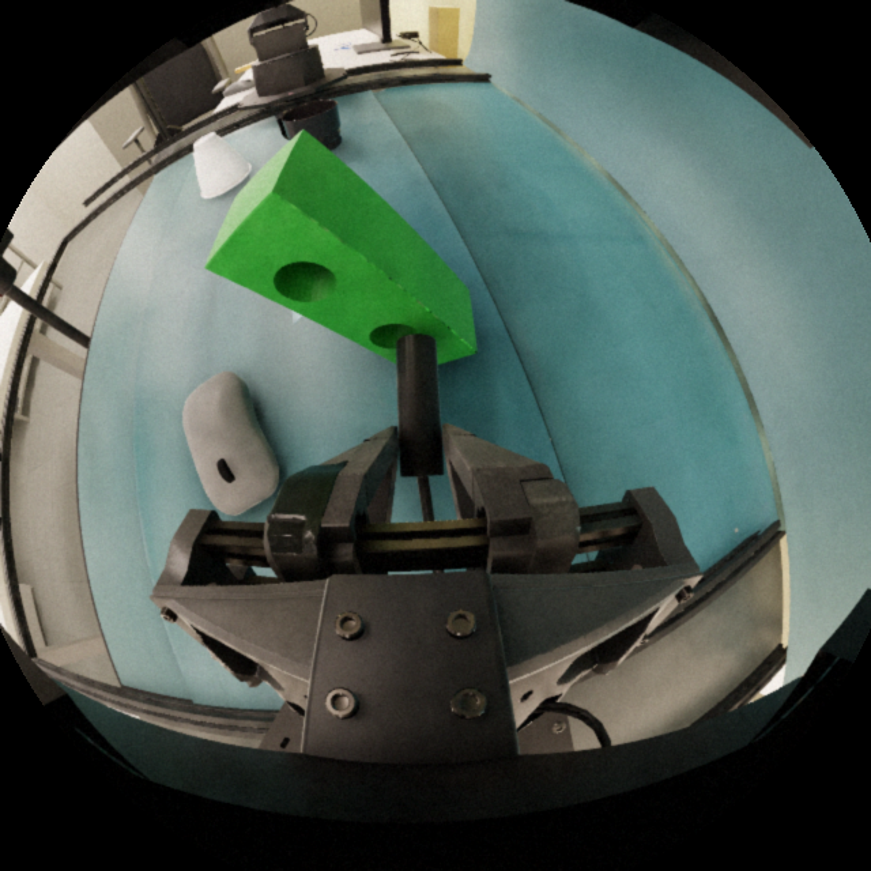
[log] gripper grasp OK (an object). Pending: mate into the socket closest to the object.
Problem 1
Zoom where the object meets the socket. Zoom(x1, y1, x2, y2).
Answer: zoom(320, 290, 520, 490)
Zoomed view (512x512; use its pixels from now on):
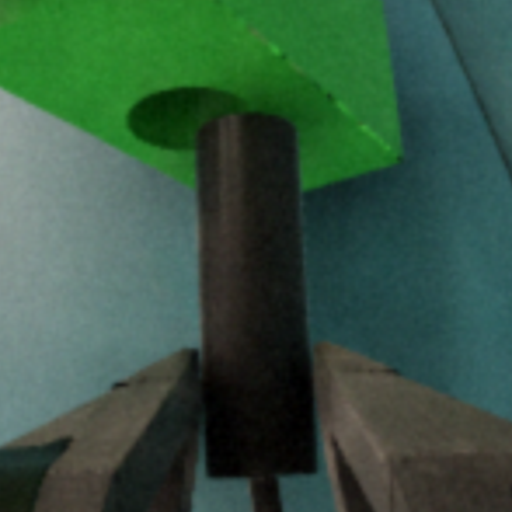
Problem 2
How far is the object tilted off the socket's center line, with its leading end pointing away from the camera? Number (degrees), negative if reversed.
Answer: -5.5
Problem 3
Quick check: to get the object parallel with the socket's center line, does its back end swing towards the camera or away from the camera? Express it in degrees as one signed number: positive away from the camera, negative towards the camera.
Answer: -5.5
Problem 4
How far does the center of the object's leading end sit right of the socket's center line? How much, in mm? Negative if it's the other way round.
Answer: 11.7
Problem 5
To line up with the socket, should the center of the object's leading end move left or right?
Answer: left
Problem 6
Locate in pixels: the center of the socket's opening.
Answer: (190, 120)
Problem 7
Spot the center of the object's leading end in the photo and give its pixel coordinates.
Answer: (246, 132)
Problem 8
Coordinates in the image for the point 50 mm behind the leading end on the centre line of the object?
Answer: (256, 366)
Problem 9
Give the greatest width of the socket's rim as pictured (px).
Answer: 129 px
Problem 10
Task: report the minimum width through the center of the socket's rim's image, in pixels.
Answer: 64 px
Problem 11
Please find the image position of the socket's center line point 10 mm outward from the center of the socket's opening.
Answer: (191, 161)
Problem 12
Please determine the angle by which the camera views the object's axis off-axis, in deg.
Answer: 66.3°
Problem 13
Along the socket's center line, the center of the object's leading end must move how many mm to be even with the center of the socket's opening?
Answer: 4.0 mm
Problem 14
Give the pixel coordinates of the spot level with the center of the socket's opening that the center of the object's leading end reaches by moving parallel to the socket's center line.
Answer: (245, 116)
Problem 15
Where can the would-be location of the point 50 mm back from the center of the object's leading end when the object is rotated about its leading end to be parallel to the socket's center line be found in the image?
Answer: (257, 361)
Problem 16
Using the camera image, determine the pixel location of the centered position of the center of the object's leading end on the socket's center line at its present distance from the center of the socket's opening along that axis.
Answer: (191, 136)
